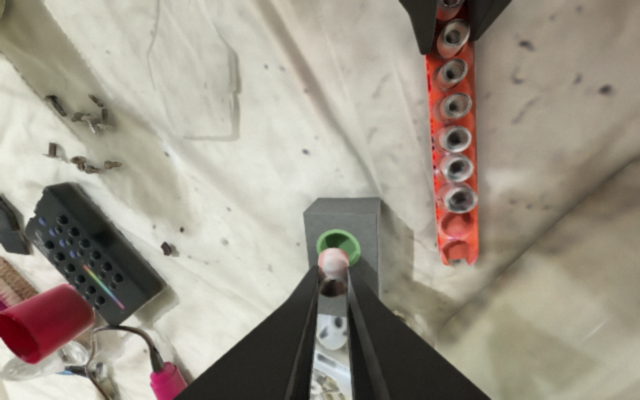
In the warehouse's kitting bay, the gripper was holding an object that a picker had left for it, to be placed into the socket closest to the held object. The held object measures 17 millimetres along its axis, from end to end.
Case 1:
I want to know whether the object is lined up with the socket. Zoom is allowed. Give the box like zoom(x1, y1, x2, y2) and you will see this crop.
zoom(280, 230, 380, 330)
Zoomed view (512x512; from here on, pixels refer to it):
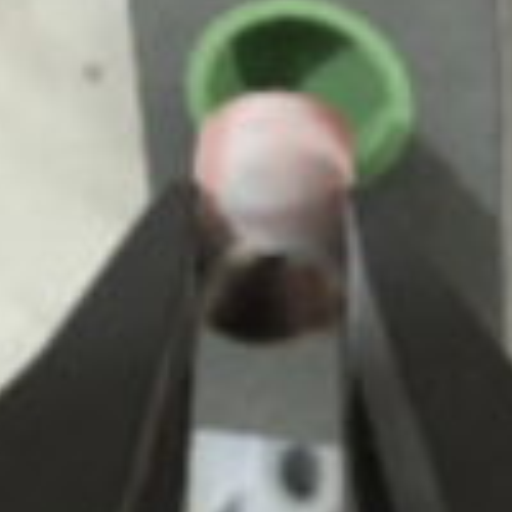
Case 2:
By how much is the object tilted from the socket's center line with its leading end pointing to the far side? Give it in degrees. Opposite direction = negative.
-10
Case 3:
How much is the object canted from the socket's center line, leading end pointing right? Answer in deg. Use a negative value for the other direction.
-17
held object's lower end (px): (275, 146)
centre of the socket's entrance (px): (296, 98)
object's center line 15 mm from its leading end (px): (274, 282)
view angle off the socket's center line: 31 degrees
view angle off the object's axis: 46 degrees
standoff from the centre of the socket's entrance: 9.7 mm
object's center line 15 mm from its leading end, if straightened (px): (233, 241)
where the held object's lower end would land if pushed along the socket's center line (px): (297, 96)
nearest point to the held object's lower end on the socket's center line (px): (274, 148)
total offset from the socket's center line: 0.2 mm
